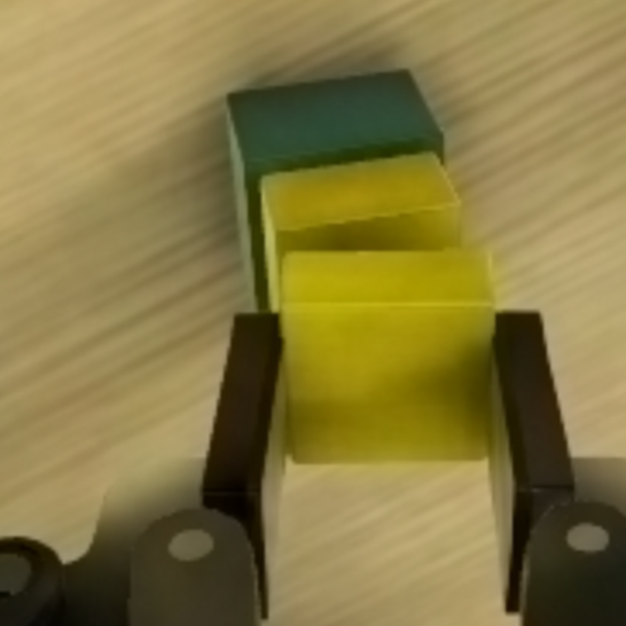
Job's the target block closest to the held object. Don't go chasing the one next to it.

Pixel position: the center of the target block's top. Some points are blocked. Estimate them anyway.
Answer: [374, 308]

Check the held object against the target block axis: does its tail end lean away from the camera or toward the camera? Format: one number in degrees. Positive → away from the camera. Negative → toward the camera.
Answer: +7

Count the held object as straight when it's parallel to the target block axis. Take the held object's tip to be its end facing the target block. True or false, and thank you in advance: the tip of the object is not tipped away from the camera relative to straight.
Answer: True

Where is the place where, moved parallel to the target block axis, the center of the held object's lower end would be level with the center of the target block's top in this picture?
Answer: [370, 281]

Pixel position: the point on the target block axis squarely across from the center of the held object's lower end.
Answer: [392, 358]

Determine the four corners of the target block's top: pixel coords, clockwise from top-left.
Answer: [274, 231], [464, 203], [465, 378], [288, 410]

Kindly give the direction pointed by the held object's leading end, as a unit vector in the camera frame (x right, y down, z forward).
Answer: [-0.04, -0.60, 0.80]

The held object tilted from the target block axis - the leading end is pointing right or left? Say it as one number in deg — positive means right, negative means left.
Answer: +15

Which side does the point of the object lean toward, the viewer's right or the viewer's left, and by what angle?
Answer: The viewer's right, 15°

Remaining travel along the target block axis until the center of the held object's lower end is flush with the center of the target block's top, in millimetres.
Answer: 12.2 mm

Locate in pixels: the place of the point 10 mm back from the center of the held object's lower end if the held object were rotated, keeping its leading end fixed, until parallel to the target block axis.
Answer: [404, 373]

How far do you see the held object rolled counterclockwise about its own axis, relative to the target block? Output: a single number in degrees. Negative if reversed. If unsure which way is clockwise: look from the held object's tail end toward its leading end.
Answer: 0

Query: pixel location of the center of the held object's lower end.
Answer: [388, 330]

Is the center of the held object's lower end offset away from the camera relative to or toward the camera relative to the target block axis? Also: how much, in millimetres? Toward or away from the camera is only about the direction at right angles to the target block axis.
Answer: toward, 4.9 mm

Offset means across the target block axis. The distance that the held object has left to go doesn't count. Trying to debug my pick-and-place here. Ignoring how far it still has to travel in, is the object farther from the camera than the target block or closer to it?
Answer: Closer
